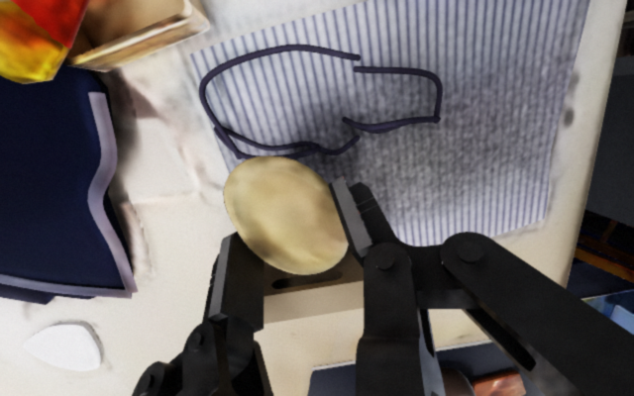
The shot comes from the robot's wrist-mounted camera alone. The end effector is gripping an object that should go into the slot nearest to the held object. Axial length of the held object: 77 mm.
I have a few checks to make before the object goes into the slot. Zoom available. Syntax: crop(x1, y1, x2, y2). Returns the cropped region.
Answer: crop(210, 110, 440, 340)
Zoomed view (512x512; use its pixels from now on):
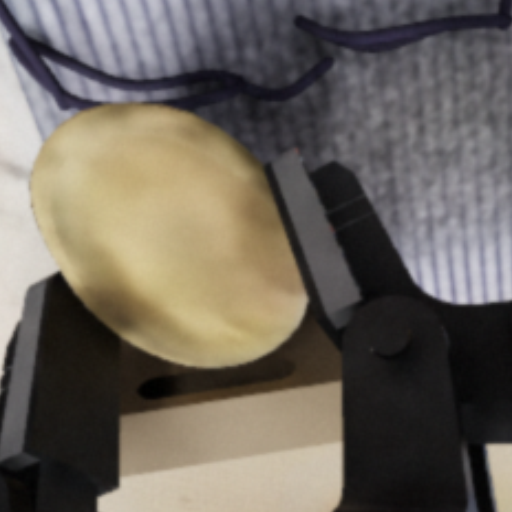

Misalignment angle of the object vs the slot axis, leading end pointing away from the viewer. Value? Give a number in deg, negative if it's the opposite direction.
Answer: 18.2

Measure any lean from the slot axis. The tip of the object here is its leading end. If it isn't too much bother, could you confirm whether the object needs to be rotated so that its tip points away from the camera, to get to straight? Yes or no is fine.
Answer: No

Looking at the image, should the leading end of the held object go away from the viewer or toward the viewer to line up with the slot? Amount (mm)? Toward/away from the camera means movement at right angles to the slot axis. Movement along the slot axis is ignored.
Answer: toward, 3 mm

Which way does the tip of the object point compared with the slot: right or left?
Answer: Right

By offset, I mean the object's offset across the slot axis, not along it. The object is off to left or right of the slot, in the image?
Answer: Right

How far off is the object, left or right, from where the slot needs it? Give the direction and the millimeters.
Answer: 10 mm right
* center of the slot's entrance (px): (216, 378)
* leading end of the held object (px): (253, 354)
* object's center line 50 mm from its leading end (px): (162, 223)
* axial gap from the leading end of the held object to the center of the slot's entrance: 2 mm
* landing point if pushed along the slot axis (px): (254, 362)
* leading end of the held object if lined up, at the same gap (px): (215, 370)
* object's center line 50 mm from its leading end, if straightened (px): (226, 165)
